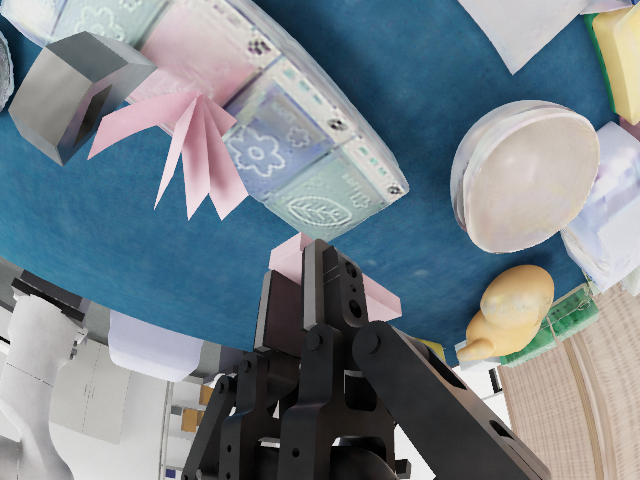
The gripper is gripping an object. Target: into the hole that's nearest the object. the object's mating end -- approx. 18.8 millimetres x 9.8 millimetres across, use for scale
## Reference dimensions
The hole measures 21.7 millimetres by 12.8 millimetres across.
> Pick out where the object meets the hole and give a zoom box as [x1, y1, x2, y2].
[30, 30, 420, 420]
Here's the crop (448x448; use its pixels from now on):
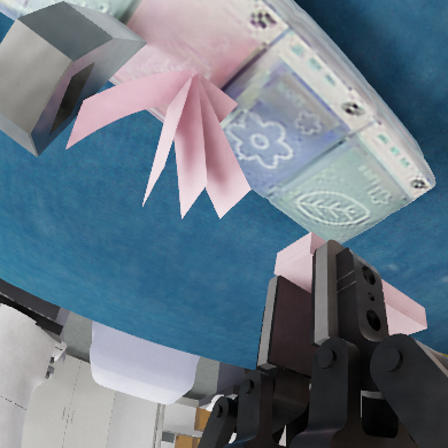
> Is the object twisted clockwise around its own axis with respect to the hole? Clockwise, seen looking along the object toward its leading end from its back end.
No
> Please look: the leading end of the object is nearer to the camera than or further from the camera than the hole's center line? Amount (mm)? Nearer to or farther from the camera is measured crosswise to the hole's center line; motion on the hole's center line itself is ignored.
Nearer, 1.6 mm
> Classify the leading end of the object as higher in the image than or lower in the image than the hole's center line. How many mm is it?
Lower, 0.7 mm
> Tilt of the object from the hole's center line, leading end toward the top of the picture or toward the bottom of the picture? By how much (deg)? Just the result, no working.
Down, 1°
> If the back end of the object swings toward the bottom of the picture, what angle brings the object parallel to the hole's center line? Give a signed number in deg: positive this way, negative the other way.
1
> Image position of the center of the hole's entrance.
(71, 97)
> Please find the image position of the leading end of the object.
(292, 253)
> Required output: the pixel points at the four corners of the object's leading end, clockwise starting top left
(277, 253), (311, 231), (309, 253), (274, 273)
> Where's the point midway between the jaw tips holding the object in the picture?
(318, 286)
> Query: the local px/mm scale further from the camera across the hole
0.9
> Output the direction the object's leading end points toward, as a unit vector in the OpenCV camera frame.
[-0.69, -0.48, -0.55]
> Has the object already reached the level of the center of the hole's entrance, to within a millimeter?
No
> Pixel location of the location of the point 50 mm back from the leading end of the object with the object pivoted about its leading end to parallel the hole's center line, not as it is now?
(374, 305)
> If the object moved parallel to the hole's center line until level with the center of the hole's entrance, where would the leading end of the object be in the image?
(68, 98)
